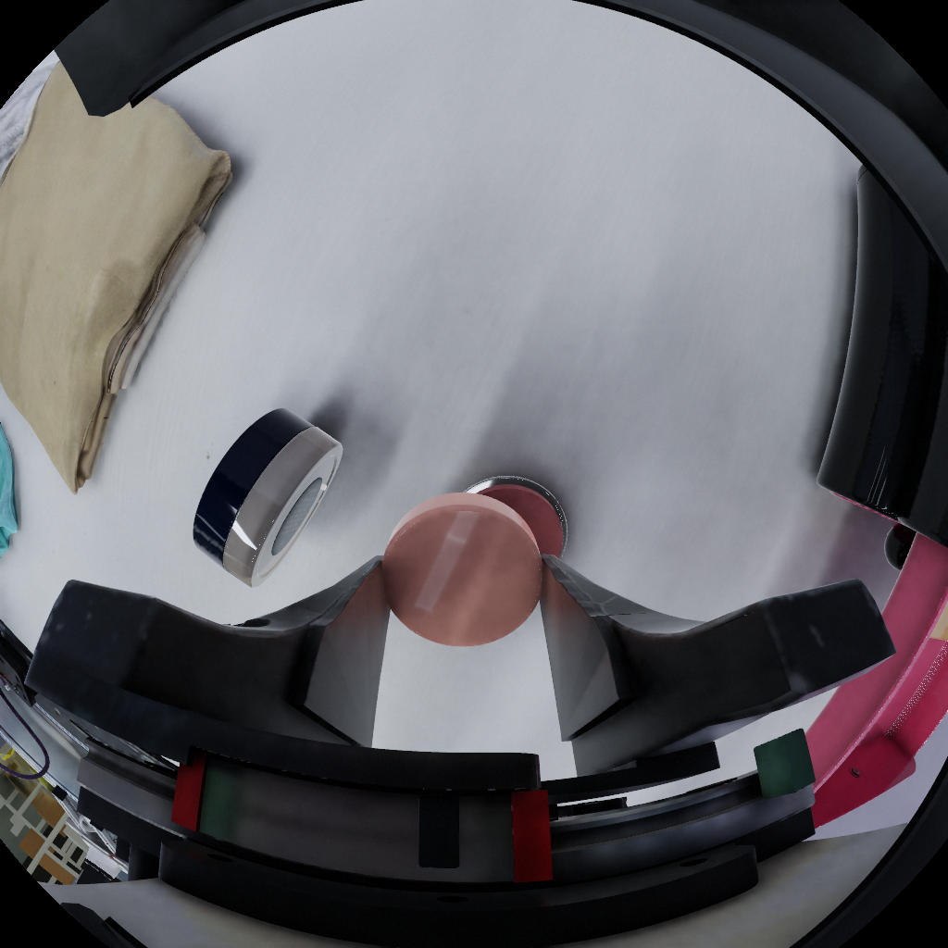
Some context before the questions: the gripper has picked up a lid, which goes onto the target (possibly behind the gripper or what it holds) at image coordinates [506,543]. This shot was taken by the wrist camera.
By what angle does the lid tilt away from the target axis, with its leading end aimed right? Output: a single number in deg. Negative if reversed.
0
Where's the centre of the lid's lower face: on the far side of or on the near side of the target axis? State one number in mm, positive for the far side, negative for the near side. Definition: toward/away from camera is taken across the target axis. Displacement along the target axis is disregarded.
-4
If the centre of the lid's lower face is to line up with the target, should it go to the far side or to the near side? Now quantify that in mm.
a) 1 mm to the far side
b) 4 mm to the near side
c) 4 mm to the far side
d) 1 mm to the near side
c
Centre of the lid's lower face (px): x=462, y=565
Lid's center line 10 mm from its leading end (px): x=462, y=578
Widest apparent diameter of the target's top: 115 px
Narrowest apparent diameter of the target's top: 103 px
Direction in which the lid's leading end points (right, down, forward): [-0.01, -0.25, 0.97]
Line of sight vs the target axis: 25°
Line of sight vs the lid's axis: 27°
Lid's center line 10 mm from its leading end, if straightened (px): x=461, y=579
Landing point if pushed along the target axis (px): x=463, y=538
